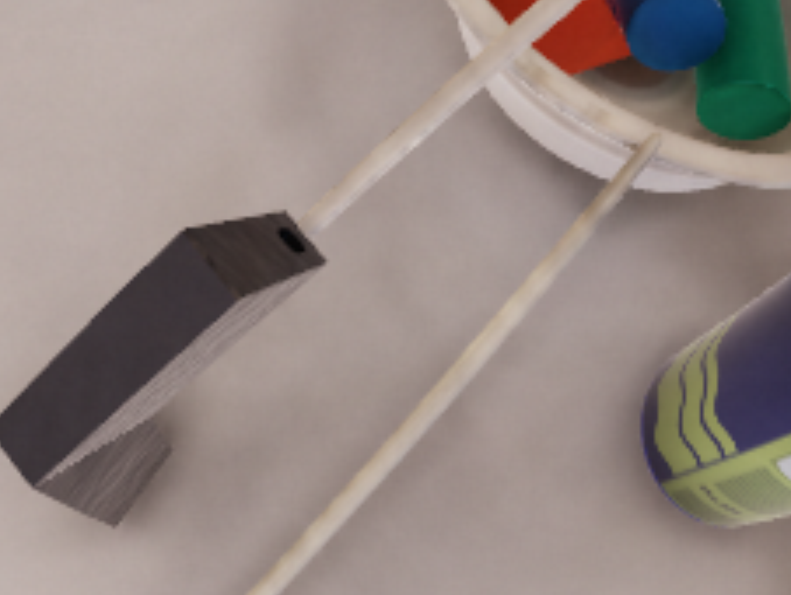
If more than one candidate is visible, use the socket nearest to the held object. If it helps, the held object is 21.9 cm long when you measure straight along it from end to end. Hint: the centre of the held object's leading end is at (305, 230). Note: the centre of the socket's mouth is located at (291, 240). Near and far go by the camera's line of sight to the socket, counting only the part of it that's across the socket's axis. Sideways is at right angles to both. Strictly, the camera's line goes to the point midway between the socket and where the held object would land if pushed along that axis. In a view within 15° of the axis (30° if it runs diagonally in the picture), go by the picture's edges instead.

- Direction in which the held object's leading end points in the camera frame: [-0.69, 0.59, 0.42]
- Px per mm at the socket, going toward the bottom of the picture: 5.9
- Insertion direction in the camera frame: [-0.72, 0.59, 0.36]
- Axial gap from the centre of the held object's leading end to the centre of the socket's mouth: 3.3 mm
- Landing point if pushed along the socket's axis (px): (291, 242)

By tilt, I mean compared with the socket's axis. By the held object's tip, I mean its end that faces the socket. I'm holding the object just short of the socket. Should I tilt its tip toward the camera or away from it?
Toward the camera.

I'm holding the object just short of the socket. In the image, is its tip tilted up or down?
Down
